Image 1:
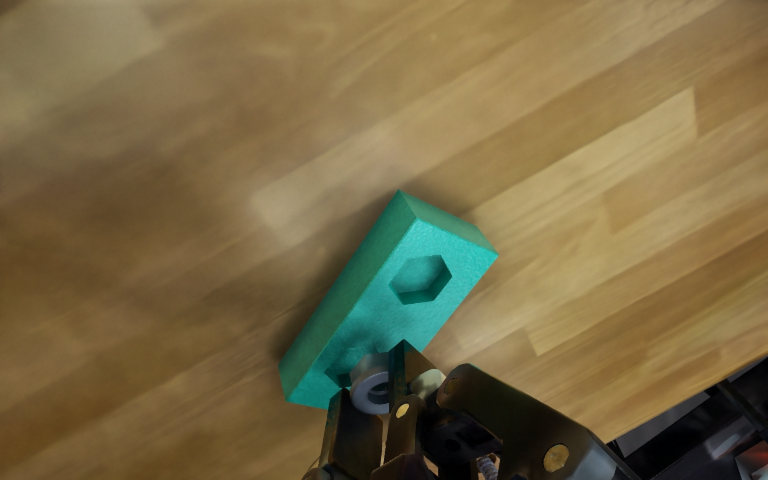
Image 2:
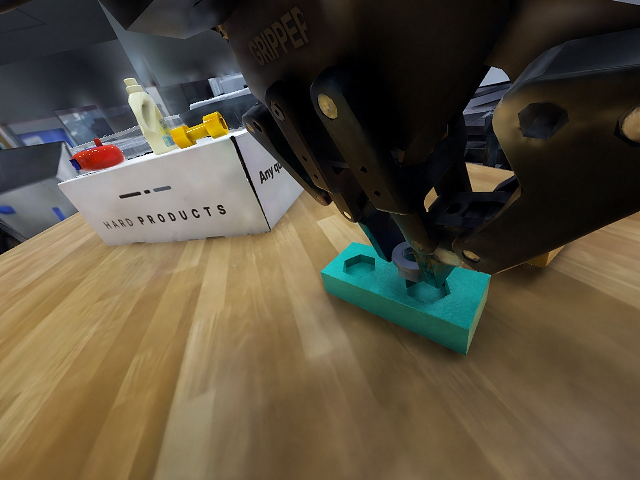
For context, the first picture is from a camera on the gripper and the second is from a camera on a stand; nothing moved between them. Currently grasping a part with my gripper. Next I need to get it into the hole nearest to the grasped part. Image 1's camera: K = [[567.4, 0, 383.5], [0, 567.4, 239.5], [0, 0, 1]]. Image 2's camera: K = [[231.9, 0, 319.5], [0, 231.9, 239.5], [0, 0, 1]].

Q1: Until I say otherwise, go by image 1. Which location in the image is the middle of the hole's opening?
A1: (355, 367)
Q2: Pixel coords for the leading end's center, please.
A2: (376, 369)
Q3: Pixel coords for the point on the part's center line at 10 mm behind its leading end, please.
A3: (382, 389)
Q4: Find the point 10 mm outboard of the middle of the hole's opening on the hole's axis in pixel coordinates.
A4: (362, 386)
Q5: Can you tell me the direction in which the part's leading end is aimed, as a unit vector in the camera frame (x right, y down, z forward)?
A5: [-0.22, -0.58, 0.79]
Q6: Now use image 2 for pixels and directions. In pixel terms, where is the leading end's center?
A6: (414, 269)
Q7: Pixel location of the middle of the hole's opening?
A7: (426, 286)
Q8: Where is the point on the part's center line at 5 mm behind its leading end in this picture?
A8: (414, 263)
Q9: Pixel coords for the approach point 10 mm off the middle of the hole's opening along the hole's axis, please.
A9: (426, 272)
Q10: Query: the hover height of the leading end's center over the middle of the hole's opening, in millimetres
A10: 7.8 mm
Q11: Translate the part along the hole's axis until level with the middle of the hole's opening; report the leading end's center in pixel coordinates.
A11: (415, 279)
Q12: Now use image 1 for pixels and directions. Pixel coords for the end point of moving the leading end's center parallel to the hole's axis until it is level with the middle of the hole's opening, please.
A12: (371, 354)
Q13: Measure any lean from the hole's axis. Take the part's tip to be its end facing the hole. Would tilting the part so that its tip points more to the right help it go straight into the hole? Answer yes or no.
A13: no
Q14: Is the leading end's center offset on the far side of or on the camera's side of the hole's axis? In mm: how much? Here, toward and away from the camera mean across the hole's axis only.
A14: Camera's side, 3.4 mm
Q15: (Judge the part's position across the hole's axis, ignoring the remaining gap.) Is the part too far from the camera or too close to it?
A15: Too close to the camera, by 3.4 mm.
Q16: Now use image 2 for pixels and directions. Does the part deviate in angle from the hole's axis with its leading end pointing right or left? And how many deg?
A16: Left, 2 degrees
